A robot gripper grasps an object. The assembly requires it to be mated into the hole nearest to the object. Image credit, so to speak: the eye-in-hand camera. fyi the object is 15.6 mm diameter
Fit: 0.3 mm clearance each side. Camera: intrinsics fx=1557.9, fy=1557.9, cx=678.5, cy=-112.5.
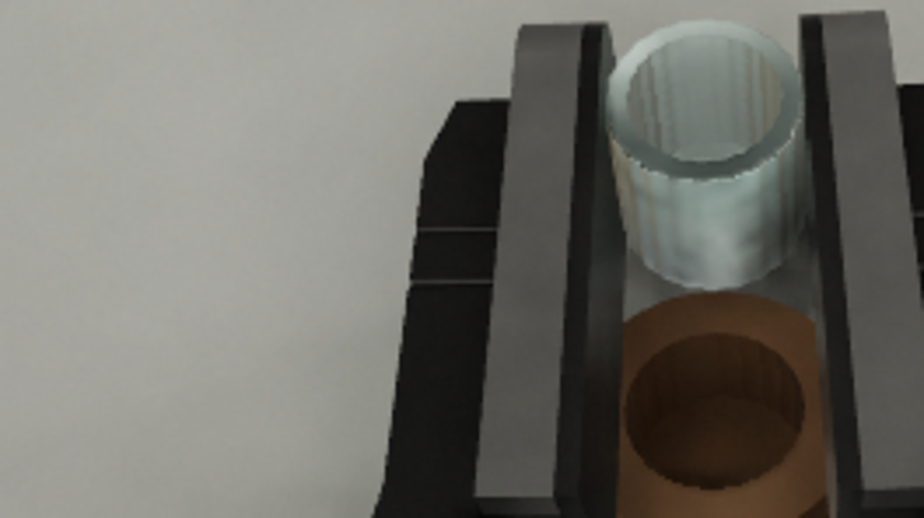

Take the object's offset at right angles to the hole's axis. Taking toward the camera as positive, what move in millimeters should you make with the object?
4 mm

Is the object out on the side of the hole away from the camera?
Yes

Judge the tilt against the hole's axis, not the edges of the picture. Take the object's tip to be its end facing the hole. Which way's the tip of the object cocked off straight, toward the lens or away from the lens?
Away

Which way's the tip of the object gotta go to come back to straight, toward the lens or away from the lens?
Toward

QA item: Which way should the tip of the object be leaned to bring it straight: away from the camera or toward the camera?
The tip should be leaned 10° toward the camera.

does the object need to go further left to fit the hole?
yes

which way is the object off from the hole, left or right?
right

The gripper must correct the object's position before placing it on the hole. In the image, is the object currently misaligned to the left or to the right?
To the right
